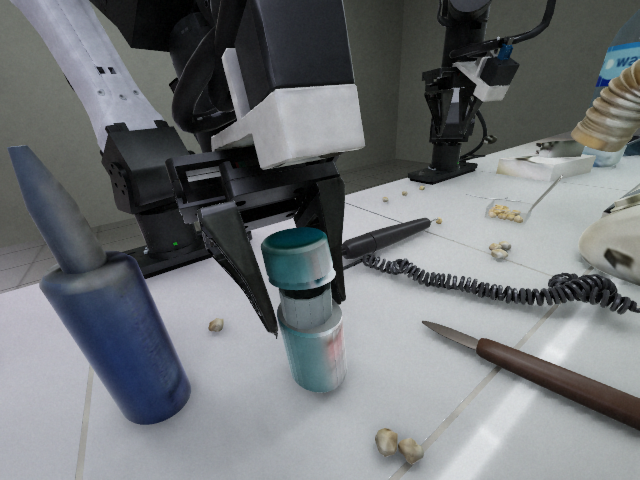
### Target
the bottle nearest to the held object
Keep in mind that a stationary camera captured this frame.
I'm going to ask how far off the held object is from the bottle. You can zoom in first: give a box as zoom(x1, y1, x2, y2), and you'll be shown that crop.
zoom(250, 200, 380, 330)
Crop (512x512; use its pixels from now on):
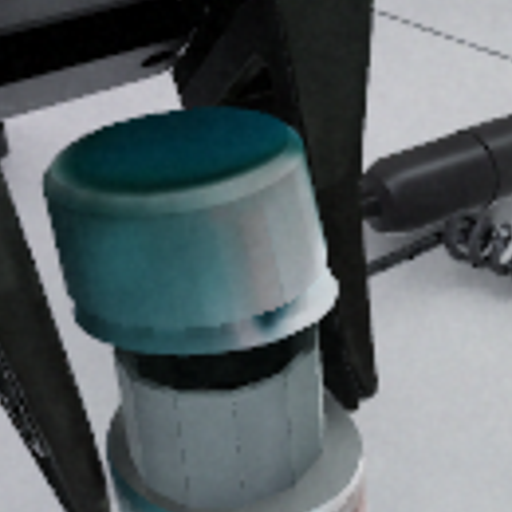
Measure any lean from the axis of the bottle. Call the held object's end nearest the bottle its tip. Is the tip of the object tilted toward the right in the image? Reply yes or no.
yes
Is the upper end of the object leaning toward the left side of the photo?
Yes
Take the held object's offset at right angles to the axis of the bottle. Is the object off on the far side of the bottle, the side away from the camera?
Yes
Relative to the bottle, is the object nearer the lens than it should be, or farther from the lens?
Farther
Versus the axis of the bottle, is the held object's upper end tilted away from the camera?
yes
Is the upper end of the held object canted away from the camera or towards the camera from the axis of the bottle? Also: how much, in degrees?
away, 9 degrees
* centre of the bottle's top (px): (216, 332)
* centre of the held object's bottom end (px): (202, 293)
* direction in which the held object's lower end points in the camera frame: [0.13, 0.95, 0.30]
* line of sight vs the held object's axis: 66 degrees
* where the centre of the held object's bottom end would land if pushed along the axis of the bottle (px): (205, 316)
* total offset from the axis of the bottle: 4.7 mm
